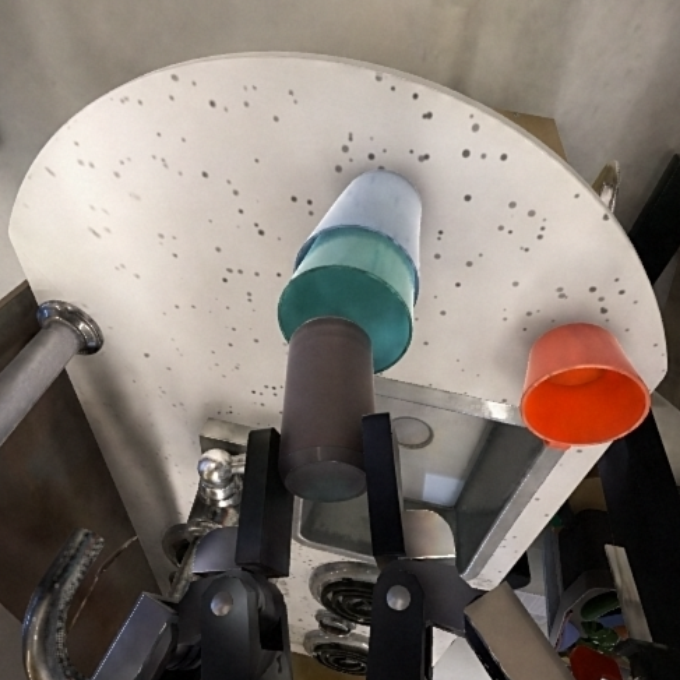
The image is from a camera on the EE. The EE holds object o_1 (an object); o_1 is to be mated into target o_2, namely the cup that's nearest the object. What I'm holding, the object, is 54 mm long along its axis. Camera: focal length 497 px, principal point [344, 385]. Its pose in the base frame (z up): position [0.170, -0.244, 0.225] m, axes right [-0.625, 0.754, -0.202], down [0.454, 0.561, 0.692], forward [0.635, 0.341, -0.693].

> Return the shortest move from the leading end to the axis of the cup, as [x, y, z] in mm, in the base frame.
[-2.3, 1.7, 0.0]
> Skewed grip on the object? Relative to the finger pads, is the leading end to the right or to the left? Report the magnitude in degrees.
left, 1.1°
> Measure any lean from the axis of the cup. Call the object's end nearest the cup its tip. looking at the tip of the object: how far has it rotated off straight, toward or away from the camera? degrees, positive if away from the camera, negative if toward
-2.9°
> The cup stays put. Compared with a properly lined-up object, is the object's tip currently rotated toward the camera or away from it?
The tip is rotated 2.9° toward the camera.
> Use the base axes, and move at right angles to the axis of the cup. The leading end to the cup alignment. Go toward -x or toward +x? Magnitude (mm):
-x, 2.3 mm
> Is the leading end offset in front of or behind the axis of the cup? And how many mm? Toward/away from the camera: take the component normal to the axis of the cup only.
behind, 1.4 mm
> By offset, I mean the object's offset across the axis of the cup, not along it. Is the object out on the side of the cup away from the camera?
Yes
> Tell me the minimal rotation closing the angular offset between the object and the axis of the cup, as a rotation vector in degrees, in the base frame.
[13, 3, 0]
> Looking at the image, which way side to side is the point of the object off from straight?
Left
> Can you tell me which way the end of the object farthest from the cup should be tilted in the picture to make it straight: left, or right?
Left
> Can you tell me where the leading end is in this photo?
[330, 340]
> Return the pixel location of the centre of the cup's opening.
[343, 325]
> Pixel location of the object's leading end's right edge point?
[366, 346]
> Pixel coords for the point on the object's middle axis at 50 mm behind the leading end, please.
[327, 471]
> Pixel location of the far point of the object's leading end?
[322, 363]
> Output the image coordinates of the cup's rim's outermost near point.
[362, 272]
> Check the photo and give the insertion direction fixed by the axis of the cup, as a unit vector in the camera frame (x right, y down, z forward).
[0.20, -0.69, 0.69]
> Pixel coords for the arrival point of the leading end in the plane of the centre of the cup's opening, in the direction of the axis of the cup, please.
[335, 326]
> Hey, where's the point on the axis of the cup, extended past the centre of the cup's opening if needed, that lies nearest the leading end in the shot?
[338, 339]
